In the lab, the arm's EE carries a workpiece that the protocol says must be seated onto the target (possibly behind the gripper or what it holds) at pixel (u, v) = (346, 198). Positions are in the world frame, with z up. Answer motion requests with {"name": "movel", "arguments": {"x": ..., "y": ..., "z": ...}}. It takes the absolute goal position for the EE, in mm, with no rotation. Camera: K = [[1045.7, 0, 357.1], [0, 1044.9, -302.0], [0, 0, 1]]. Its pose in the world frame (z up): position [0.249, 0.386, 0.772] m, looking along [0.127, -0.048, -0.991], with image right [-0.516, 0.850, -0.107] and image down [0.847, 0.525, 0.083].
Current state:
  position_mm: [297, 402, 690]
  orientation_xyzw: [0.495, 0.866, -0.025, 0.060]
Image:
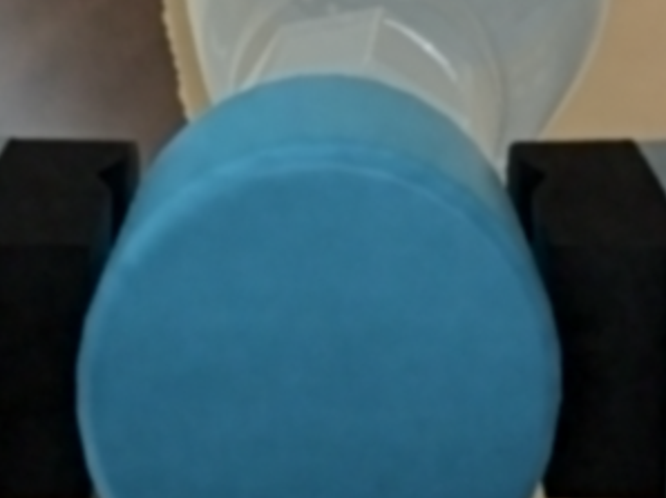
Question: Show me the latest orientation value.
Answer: [0.495, 0.866, -0.025, 0.060]
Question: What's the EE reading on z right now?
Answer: 690
